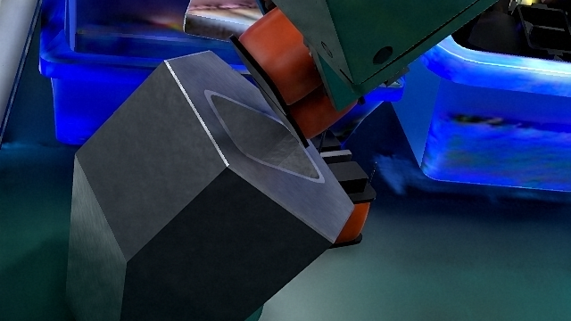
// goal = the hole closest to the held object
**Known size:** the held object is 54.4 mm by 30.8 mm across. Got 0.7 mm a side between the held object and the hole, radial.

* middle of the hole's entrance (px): (267, 138)
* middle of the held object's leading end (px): (268, 95)
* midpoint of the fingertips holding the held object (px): (330, 53)
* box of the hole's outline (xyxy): [211, 95, 319, 178]
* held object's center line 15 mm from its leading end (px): (300, 71)
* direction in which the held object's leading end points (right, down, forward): [-0.80, 0.60, -0.04]
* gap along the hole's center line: 12.4 mm
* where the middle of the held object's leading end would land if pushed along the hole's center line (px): (245, 118)
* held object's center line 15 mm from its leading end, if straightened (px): (296, 68)

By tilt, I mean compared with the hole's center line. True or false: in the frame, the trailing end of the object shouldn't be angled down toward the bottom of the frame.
True

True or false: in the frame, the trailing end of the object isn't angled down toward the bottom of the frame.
False

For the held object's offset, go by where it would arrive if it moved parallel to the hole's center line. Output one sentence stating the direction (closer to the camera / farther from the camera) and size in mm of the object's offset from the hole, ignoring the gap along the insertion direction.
The object is 2.2 mm closer to the camera.

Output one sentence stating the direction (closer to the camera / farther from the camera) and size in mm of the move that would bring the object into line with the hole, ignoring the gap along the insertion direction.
Move it 2.2 mm farther from the camera.

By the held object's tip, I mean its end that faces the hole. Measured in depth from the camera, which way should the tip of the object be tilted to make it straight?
Away from the camera

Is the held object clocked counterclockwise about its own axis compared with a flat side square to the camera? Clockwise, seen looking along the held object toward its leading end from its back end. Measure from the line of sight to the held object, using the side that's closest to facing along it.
no
